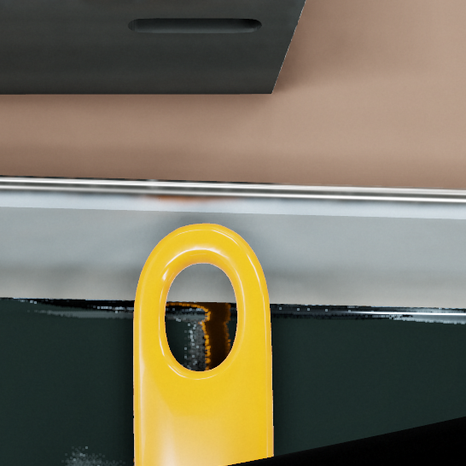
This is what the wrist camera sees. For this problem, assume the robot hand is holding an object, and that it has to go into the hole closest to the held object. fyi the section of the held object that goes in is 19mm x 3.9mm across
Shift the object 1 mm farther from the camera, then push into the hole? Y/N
No. Roll the object 20 deg clockwise, as seen from its back end. Then make that move, and push it straight in.
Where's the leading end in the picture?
(199, 224)
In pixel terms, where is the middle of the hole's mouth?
(194, 25)
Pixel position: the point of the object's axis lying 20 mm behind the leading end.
(201, 369)
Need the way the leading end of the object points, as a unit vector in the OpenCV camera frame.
[0.00, -0.96, 0.29]
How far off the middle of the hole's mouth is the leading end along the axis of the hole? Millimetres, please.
31 mm
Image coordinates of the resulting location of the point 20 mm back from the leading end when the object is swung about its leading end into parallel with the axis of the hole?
(202, 369)
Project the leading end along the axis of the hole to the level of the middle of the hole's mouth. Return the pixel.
(194, 23)
